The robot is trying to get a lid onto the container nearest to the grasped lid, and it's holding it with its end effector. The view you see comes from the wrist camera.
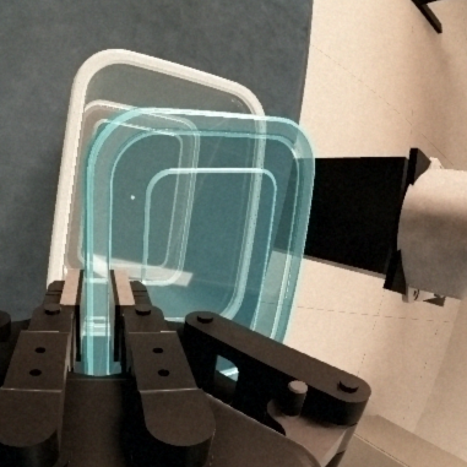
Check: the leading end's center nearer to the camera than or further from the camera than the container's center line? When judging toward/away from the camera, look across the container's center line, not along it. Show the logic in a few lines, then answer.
Leading end at x=203, y=268, container at x=172, y=201
Gap along the axis ≈ 20.6 mm
Pushed straight on, it lands at x=183, y=259
Its miss has a component of 25.7 px further from the camera
Scale that way ≈ 1.68 px/mm
Offset = 25.7 / 1.68 = 15.3 mm
Final answer: Further

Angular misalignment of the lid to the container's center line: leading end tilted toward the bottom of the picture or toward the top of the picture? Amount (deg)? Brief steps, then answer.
Leading end at x=203, y=268
10 mm back along its center line: x=214, y=276
If it were straight, that would be at x=215, y=272
The difference has a component of 3.5 px toward the bottom of the picture
At about 2.18 px/mm, that's 3.5 / 2.18 = 1.6 mm
Its tail end leans asin(1.6 / 10) = 9° that way, so its leading end points toward the top of the picture
Final answer: Up, 9°

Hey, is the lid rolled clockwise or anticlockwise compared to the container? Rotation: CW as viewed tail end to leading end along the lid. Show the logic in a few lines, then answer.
Across its leading end, its midline runs from x=187, y=386 to x=215, y=111
Matched to the container, that would run from x=167, y=390 to x=237, y=115
So it's rolled about 10° anticlockwise
Final answer: Anticlockwise

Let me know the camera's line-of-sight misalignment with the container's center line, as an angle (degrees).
28°
